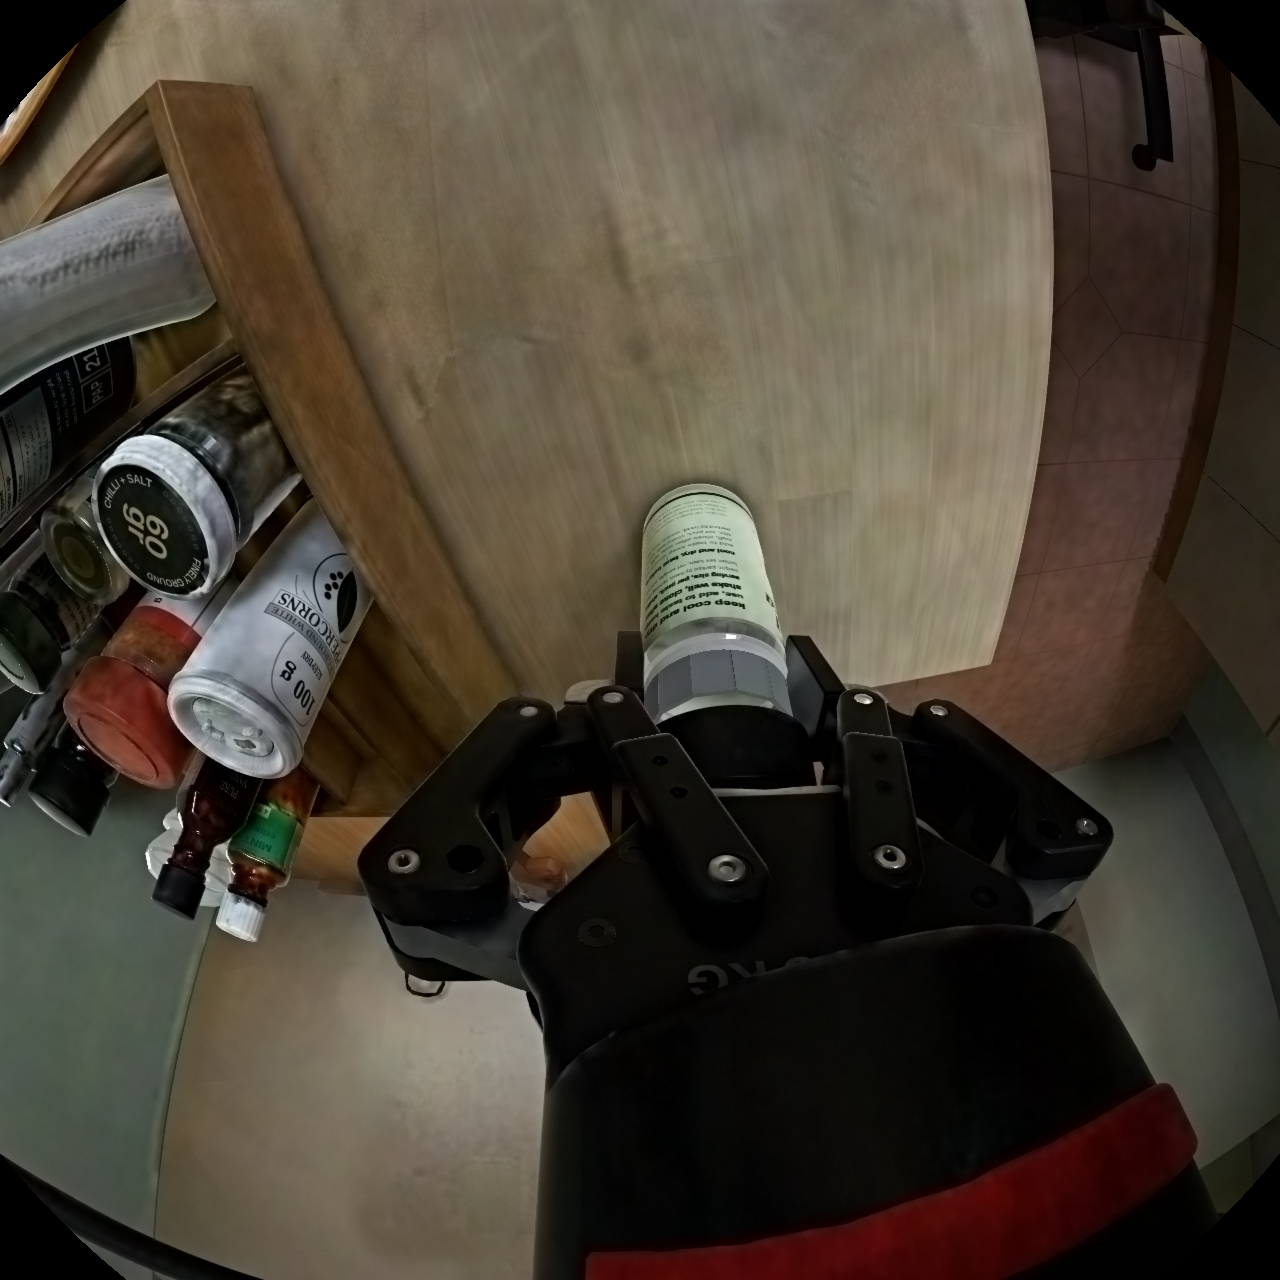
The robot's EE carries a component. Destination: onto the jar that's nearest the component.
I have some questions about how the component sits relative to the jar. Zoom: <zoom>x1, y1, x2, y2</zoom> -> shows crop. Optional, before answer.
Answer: <zoom>640, 620, 890, 870</zoom>
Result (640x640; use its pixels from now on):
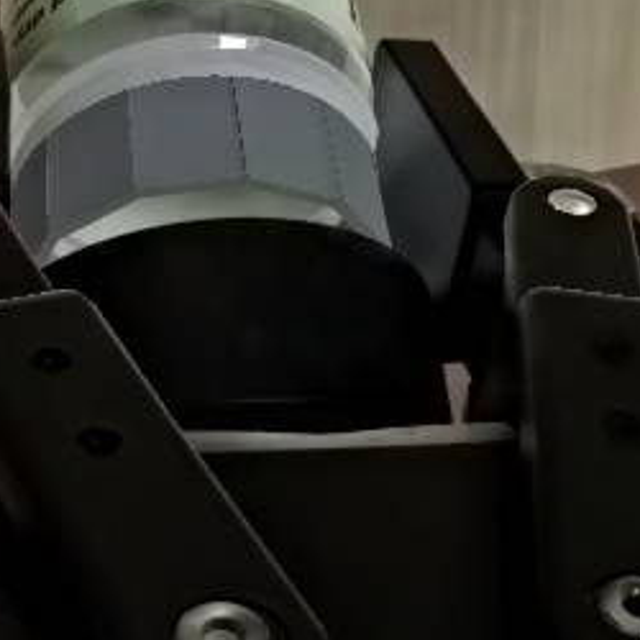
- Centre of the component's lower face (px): (207, 341)
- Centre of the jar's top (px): (206, 303)
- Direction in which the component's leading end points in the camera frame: [-0.01, -0.76, 0.65]
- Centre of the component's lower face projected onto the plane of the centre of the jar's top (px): (202, 293)

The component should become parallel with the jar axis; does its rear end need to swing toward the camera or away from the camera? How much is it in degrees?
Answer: Toward, 6 degrees

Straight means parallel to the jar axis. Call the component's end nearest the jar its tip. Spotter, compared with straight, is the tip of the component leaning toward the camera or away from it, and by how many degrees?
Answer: Toward the camera, 6°

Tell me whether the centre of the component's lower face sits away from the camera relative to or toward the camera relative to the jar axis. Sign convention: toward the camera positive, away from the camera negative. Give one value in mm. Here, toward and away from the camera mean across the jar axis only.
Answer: 2.0
